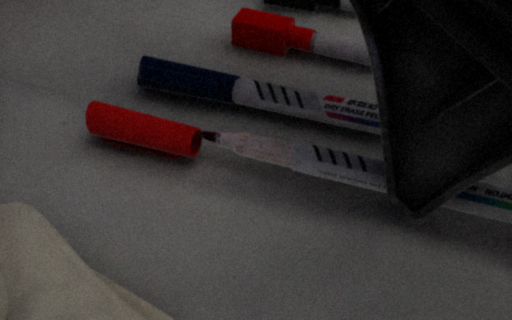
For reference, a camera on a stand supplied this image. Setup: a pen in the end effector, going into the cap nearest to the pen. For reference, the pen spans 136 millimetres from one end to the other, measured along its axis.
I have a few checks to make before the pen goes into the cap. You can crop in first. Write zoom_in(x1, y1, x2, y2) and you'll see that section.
zoom_in(160, 60, 280, 180)
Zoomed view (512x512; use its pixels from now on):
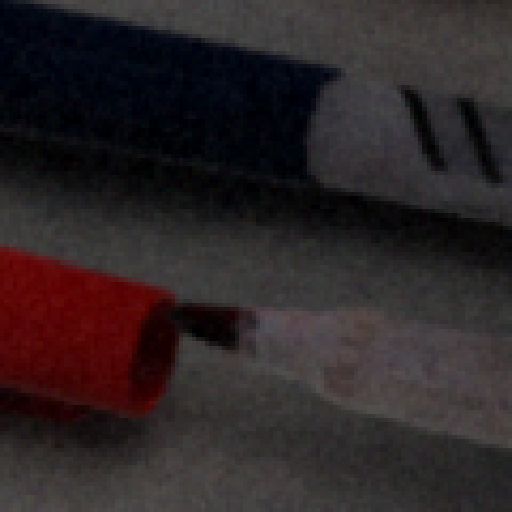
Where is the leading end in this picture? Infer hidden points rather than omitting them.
x=168, y=314
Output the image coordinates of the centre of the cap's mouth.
x=154, y=354
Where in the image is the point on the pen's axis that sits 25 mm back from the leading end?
x=450, y=379
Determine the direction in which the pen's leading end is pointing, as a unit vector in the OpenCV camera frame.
[-0.92, -0.22, 0.32]
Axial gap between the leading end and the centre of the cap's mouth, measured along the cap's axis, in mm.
1 mm
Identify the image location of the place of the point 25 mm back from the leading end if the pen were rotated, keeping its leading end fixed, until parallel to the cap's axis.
x=451, y=384
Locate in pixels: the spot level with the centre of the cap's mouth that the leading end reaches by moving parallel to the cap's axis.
x=155, y=310
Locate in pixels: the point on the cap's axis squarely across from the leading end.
x=168, y=357
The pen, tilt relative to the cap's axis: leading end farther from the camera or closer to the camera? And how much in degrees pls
Farther, 1.4°
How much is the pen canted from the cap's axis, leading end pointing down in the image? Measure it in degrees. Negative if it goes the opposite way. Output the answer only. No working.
+0.8
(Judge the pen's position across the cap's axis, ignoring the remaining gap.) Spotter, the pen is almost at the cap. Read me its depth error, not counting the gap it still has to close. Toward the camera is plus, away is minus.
+2 mm
